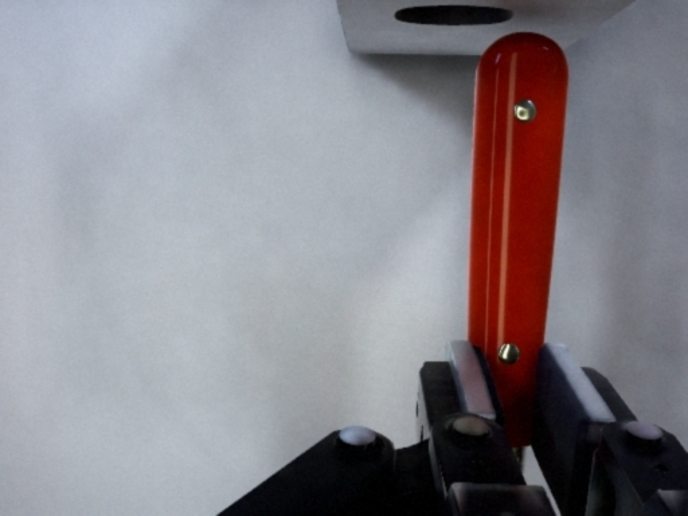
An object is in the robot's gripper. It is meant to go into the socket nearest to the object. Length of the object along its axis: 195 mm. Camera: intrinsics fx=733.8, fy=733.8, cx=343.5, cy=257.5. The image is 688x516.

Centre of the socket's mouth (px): (453, 15)
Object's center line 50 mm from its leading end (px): (509, 269)
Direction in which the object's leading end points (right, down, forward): [0.04, -0.99, -0.12]
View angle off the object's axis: 79 degrees
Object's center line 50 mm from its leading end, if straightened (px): (512, 269)
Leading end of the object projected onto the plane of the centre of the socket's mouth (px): (525, 15)
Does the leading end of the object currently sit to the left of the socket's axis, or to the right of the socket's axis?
Right
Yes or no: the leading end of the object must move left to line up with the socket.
Yes
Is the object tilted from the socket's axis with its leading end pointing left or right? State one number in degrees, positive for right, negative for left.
1
